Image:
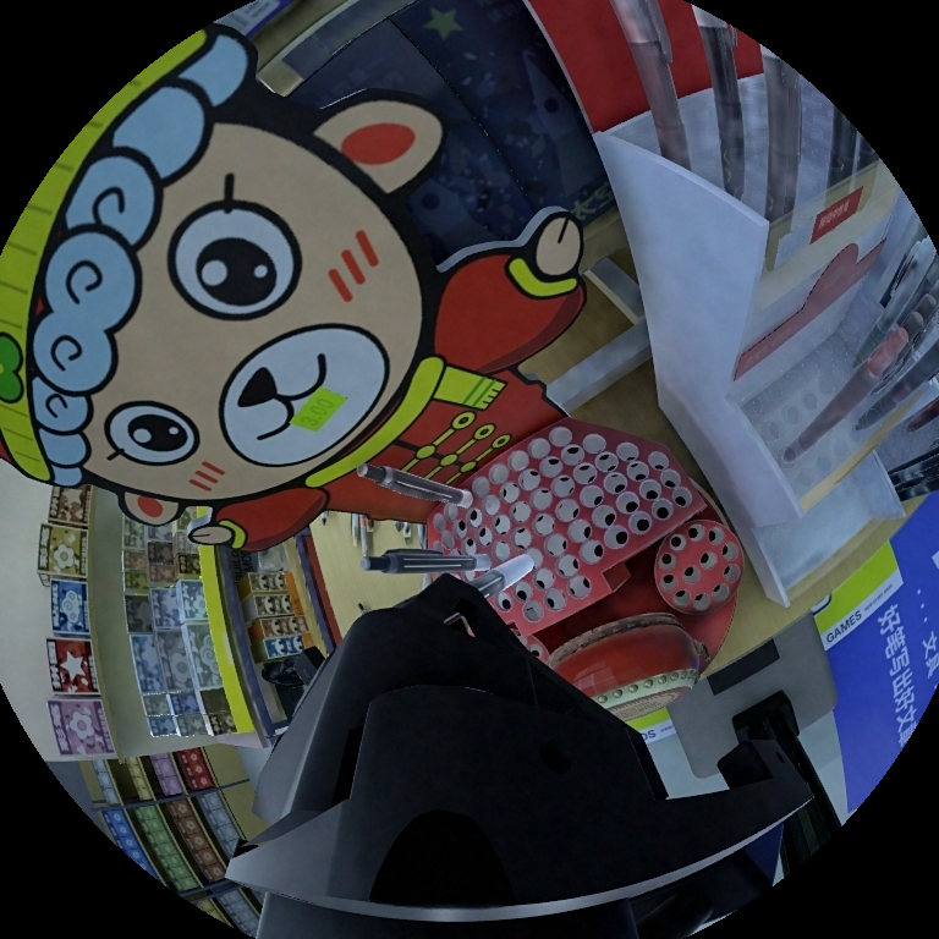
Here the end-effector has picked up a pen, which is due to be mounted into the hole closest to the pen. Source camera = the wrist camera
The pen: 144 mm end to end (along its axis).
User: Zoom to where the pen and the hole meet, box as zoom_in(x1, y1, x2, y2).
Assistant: zoom_in(460, 510, 590, 640)
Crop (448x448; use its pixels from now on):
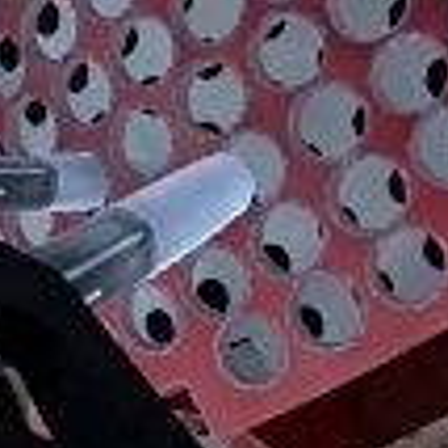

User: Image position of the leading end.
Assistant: (247, 170)

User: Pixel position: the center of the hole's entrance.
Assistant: (249, 168)

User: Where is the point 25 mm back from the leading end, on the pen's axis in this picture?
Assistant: (200, 199)

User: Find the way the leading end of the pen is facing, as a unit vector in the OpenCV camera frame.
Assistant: [0.44, 0.06, 0.89]

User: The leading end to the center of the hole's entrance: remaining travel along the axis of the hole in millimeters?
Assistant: 9.1 mm

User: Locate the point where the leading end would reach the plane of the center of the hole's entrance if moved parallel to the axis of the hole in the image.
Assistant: (265, 167)

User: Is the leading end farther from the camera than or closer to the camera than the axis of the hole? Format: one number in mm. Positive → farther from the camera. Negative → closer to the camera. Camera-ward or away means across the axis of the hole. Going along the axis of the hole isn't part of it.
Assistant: -3.1

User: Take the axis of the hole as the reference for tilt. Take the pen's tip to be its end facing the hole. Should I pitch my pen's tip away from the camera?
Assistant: No.

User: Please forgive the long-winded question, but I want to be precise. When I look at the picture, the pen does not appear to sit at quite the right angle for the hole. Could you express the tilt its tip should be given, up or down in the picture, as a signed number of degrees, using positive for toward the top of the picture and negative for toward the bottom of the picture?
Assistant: -7°

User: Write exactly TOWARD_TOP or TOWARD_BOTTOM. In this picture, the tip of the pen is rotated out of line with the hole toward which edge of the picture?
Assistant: TOWARD_TOP
